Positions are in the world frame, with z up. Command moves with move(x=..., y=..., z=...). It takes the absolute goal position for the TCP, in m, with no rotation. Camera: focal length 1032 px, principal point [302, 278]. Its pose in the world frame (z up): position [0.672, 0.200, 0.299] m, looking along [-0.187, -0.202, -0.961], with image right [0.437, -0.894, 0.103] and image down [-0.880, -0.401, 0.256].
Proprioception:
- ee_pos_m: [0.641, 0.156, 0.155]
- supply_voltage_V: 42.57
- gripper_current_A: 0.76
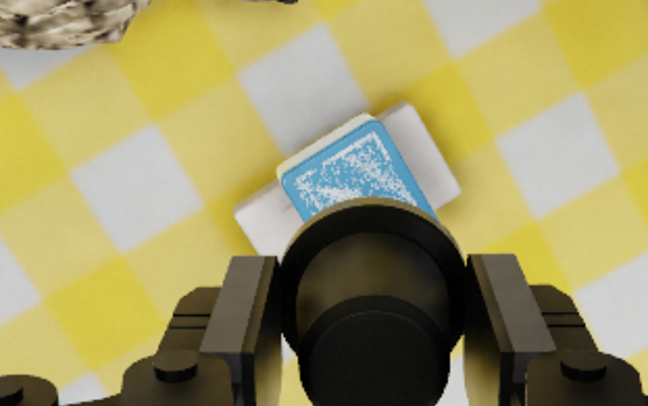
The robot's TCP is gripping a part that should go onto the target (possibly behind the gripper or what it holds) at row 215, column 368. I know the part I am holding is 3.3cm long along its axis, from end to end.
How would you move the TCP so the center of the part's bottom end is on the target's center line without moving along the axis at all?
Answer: move(x=0.640, y=0.136, z=0.155)

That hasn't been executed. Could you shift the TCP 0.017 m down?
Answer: move(x=0.641, y=0.156, z=0.138)

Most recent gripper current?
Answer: 0.76 A
